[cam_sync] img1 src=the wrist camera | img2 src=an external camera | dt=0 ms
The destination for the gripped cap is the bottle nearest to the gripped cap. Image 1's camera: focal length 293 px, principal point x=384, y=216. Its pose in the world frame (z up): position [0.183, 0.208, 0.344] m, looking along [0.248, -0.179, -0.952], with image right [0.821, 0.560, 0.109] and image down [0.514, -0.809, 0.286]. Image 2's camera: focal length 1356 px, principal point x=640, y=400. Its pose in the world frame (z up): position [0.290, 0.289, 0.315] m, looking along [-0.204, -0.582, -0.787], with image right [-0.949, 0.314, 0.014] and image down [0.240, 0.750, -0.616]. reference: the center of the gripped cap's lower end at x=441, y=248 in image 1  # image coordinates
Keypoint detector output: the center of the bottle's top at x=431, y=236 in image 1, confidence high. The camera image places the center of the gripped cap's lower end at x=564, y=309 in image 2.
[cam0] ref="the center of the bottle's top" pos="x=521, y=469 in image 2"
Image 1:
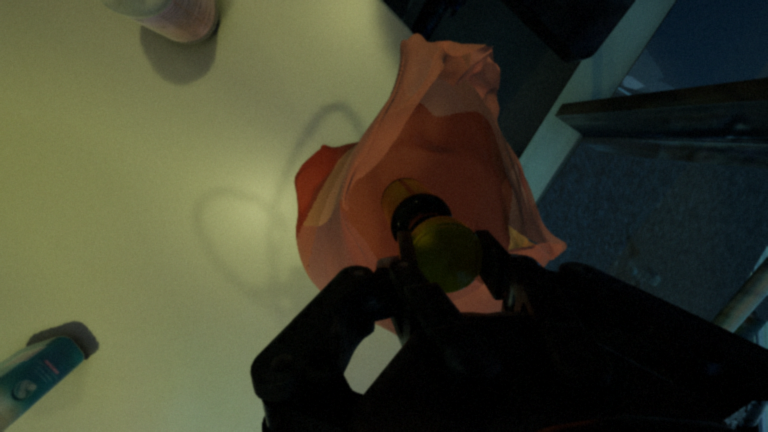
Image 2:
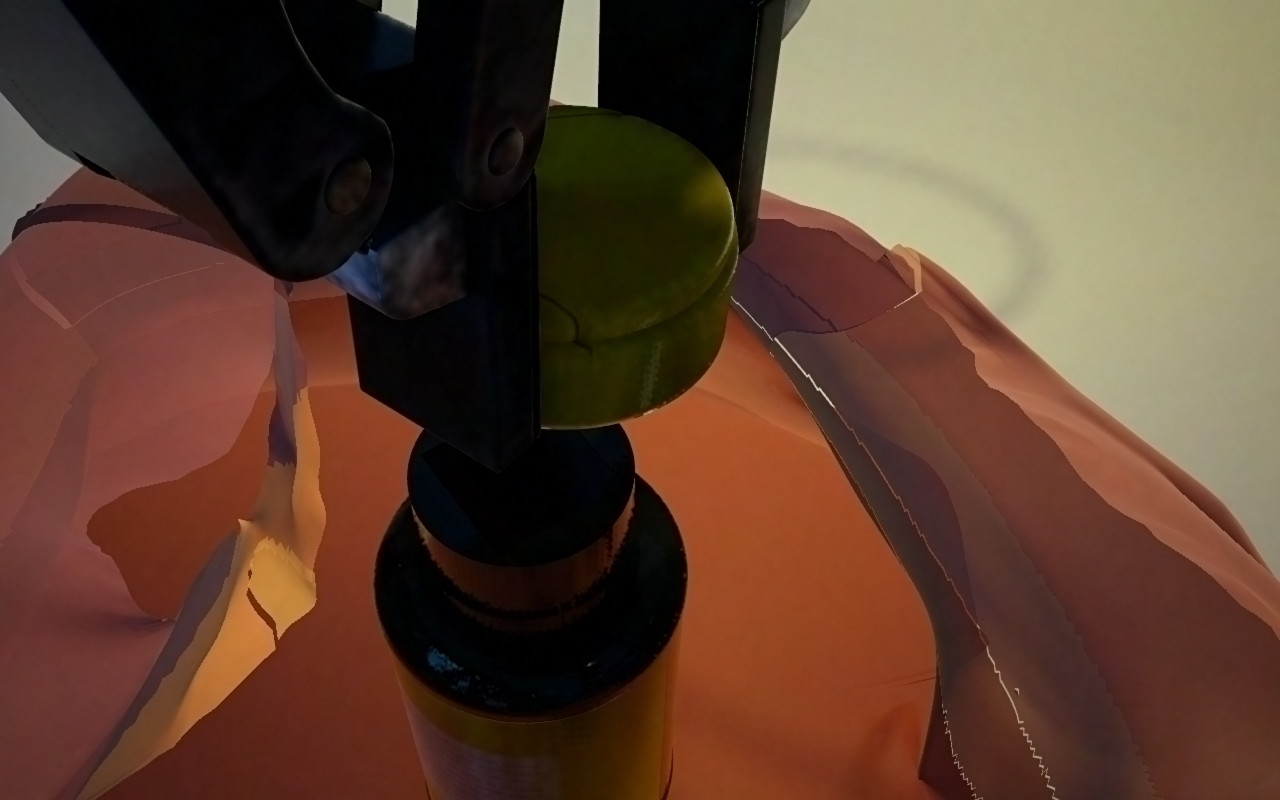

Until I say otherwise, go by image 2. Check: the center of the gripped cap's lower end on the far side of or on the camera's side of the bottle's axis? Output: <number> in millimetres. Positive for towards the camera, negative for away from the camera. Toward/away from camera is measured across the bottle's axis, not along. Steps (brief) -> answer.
Image 2: leading end at x=564, y=309, bottle at x=521, y=469
Image 1: leading end at x=441, y=248, bottle at x=431, y=236
Let g be the gap along the axis, d the offset away from image 2's camera, and s the offset to the right in image 2
s ≈ 7.1 mm
In image 2 it looks 18.9 mm out along the axis: 0.58 g + 0.82 d - 0.03 s = 18.9
In image 1 it looks 0.4 mm across the axis (right is positive): -0.99 d - 0.12 s = 0.4
Solving: g = 34.7 mm, d = -1.3 mm
So: 1.3

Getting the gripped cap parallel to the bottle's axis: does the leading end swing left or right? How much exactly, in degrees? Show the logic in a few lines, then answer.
Leading end at x=564, y=309
10 mm back along its center line: x=564, y=246
If it were straight, that would be at x=561, y=252
The difference has a component of 2.6 px right
At about 8.56 px/mm, that's 2.6 / 8.56 = 0.3 mm
Its back end leans asin(0.3 / 10) = 2° that way, so its leading end points left
So: right, 2°

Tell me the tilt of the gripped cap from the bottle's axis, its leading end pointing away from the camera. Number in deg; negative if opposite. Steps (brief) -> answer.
If it were straight, the gripped cap would be seen about 42° from end-on
It's seen about 47° from end-on
Its back end leans 47 - 42 = 5° away from the camera, so its leading end points towards the camera
So: -5
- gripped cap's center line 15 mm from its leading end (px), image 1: x=446, y=260
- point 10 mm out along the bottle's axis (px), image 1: x=435, y=242
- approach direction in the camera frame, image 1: [-0.11, -0.29, 0.95]
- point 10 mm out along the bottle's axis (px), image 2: x=517, y=427
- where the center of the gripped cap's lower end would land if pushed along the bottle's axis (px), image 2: x=571, y=472
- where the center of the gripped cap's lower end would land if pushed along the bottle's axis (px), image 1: x=426, y=228
